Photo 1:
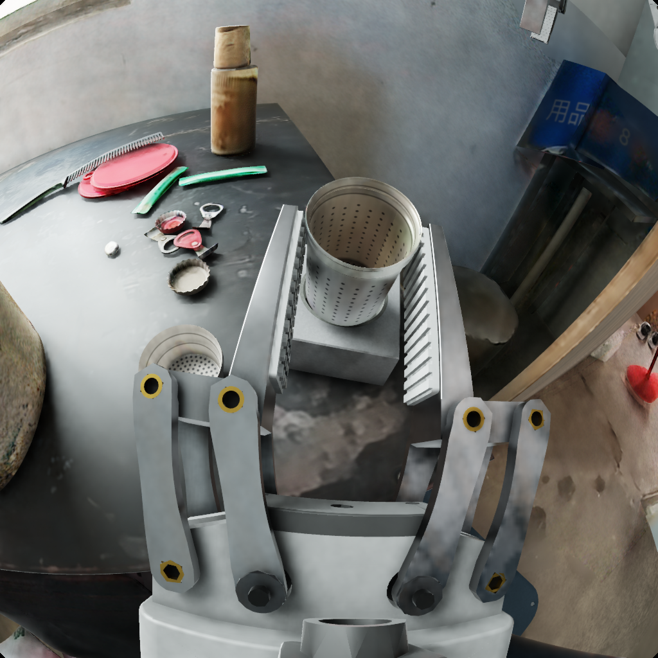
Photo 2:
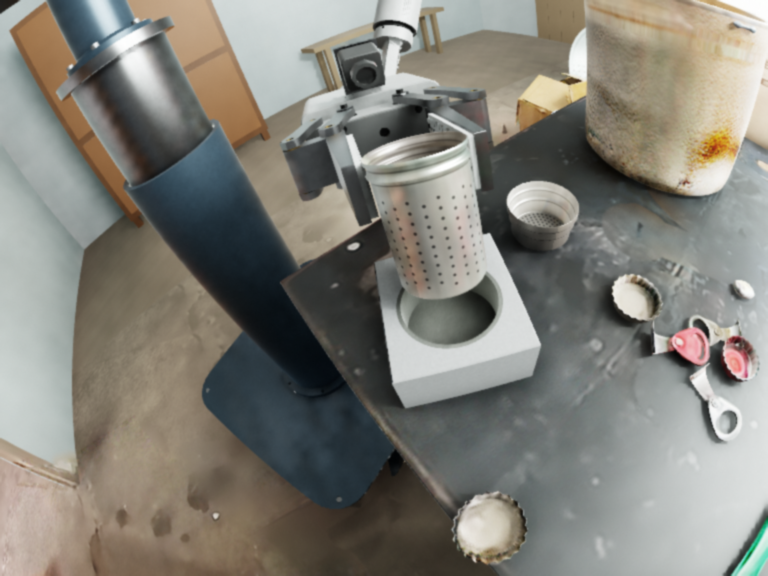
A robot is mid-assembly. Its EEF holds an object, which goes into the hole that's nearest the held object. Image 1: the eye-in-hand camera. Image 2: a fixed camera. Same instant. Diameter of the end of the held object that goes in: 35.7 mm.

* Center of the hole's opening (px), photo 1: [344, 290]
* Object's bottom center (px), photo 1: [344, 290]
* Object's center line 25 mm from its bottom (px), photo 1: [352, 263]
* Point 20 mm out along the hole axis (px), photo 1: [351, 261]
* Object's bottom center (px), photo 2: [444, 274]
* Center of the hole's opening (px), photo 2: [449, 300]
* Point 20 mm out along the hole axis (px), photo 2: [444, 269]
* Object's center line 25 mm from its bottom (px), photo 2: [431, 219]
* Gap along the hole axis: 8.3 mm
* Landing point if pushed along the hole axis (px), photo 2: [446, 286]
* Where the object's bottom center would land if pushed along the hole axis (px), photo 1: [341, 302]
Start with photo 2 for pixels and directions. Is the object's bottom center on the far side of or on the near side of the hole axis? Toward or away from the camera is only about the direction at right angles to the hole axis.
Far side
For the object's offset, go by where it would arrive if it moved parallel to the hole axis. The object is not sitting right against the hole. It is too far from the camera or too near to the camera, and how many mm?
Too far from the camera, by 7.7 mm.
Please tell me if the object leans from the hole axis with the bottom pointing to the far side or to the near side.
Near side
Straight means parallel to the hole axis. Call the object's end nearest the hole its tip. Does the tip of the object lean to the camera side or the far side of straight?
It leans to the camera side, by 16°.
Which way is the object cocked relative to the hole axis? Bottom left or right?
Right
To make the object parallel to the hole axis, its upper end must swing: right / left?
Right
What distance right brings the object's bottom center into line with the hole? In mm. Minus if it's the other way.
0.4
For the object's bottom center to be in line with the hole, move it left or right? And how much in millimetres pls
0.4 mm right
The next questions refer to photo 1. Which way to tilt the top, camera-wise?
Away from the camera.
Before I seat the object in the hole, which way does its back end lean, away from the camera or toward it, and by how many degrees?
Toward the camera, by 16 degrees.
